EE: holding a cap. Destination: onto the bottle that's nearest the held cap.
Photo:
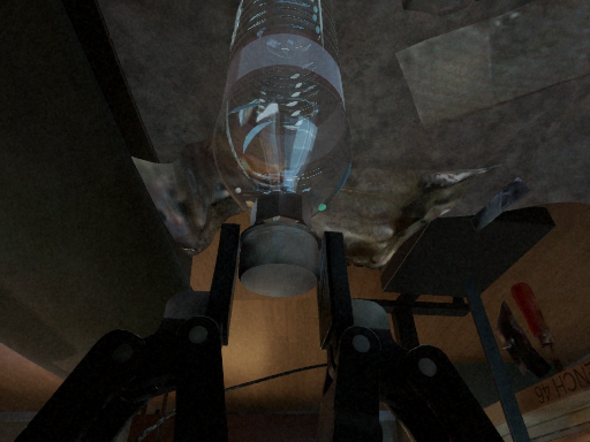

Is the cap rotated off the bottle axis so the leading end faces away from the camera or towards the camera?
towards
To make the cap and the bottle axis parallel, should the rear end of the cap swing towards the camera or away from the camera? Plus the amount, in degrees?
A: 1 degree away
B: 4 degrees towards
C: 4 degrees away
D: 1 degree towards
B
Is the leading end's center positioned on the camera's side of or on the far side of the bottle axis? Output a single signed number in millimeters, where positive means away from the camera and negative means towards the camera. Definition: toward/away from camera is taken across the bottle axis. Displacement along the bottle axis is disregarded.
-4.3
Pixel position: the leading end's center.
[280, 243]
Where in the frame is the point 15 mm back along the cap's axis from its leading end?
[279, 279]
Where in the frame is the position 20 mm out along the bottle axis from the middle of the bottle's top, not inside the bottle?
[279, 277]
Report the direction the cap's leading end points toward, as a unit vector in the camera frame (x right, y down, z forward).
[0.01, -0.83, 0.56]
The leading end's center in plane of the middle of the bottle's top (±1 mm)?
no
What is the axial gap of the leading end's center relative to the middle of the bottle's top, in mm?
7.7 mm
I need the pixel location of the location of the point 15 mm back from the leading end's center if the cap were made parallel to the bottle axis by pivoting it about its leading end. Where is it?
[279, 278]
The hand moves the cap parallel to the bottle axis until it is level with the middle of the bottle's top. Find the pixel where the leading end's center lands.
[280, 226]
